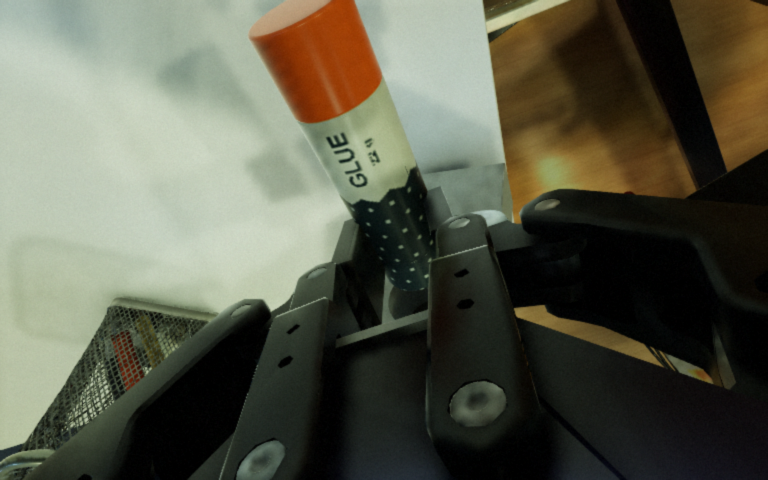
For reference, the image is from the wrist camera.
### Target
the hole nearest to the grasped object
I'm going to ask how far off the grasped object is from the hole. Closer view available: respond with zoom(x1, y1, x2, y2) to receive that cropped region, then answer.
zoom(260, 10, 610, 360)
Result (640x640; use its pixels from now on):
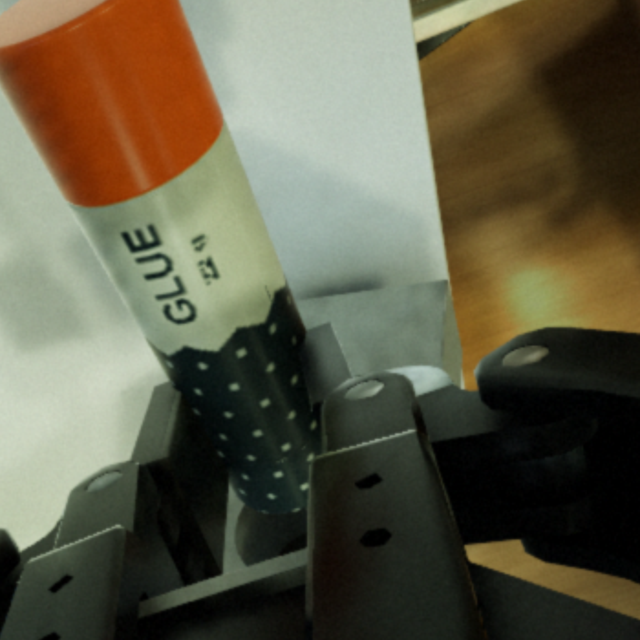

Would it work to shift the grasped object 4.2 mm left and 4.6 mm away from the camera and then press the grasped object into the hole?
Yes. It's already straight, so go ahead.

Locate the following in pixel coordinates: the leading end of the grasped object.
(289, 463)

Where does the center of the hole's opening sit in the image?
(297, 522)

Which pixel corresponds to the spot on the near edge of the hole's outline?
(322, 574)

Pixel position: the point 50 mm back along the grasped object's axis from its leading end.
(196, 276)

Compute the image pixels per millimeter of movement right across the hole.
4.3

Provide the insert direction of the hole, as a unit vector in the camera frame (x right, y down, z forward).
[0.35, 0.65, 0.67]

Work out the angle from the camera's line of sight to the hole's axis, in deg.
39°

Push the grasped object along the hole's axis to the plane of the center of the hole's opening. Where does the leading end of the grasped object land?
(321, 529)

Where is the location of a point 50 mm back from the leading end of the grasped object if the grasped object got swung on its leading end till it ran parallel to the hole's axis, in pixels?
(199, 276)
